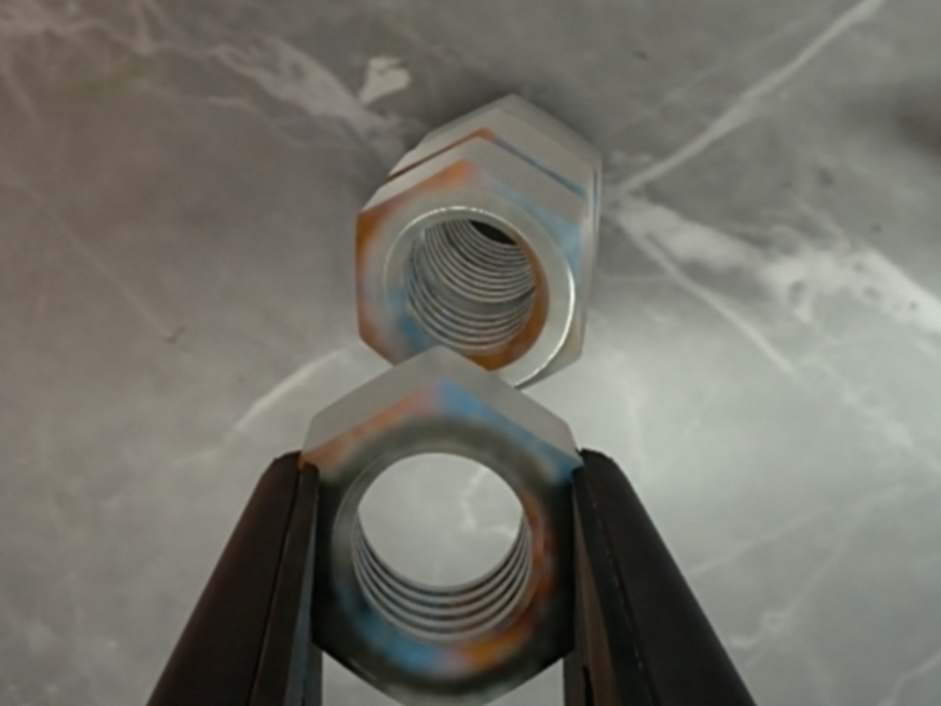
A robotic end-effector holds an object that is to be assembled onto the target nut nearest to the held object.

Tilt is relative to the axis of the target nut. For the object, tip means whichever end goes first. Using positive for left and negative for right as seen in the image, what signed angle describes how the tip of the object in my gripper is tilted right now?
8°
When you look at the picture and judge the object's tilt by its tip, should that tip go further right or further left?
The tip should go further right.
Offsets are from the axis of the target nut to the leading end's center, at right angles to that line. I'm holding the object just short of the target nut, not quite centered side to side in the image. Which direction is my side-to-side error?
Rightward.
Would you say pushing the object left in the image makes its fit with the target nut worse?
No
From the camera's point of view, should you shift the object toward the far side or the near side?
The near side
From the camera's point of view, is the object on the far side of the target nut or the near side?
The far side
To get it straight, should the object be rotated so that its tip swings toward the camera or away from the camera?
Toward the camera
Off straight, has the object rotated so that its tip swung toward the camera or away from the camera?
Away from the camera
